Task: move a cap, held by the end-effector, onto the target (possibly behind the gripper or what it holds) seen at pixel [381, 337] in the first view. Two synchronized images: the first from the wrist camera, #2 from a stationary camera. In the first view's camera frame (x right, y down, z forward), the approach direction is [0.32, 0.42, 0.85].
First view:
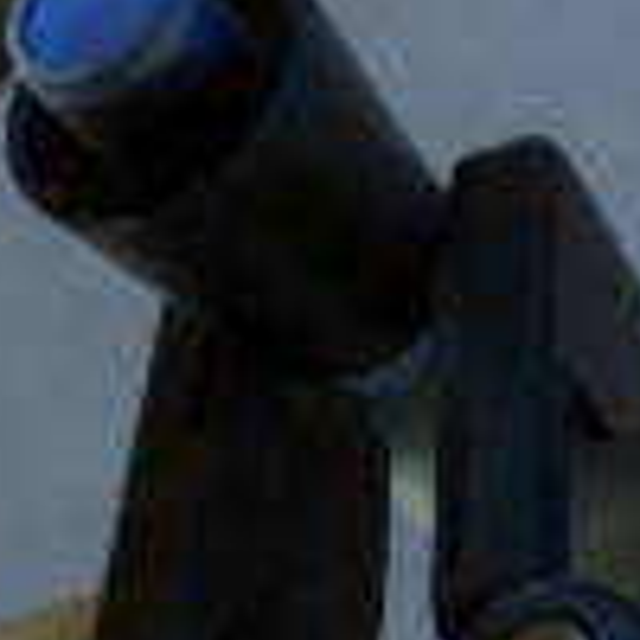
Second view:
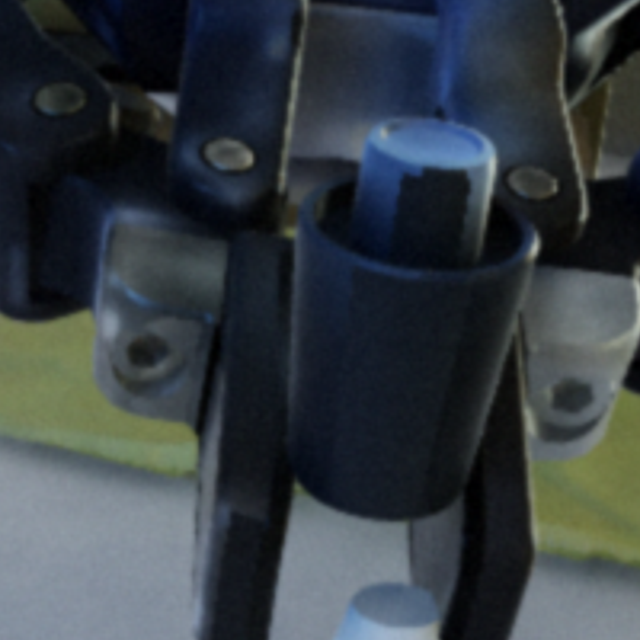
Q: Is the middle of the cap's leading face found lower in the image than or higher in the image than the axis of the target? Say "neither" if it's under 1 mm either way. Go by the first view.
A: neither
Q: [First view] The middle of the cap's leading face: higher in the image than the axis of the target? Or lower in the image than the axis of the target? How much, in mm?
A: Lower, 0.4 mm
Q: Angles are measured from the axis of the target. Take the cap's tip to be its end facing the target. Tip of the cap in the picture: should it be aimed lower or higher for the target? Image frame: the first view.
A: higher
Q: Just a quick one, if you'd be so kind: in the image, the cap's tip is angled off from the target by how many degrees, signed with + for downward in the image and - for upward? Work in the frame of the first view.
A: +8°
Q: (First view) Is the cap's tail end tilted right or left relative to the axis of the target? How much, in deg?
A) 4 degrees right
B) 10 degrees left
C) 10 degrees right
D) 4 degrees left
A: D
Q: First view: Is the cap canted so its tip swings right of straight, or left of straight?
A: Right
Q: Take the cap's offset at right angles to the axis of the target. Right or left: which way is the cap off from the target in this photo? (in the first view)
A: It's off to the right.
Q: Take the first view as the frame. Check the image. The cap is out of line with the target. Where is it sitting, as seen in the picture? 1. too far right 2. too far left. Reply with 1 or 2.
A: 1
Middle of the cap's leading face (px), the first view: [350, 273]
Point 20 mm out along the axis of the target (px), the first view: [255, 229]
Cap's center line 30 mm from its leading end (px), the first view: [91, 8]
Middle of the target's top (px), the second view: [397, 604]
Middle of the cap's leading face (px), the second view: [375, 470]
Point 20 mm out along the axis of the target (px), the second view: [417, 395]
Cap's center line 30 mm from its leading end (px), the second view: [430, 147]
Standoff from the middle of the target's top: 12.5 mm
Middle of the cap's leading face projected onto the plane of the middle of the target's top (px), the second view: [364, 598]
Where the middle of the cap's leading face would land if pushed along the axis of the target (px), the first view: [422, 338]
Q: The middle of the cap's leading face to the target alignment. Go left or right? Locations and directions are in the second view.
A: Right
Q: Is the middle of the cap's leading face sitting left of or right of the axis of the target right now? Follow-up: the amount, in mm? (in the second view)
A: Left, 3.0 mm
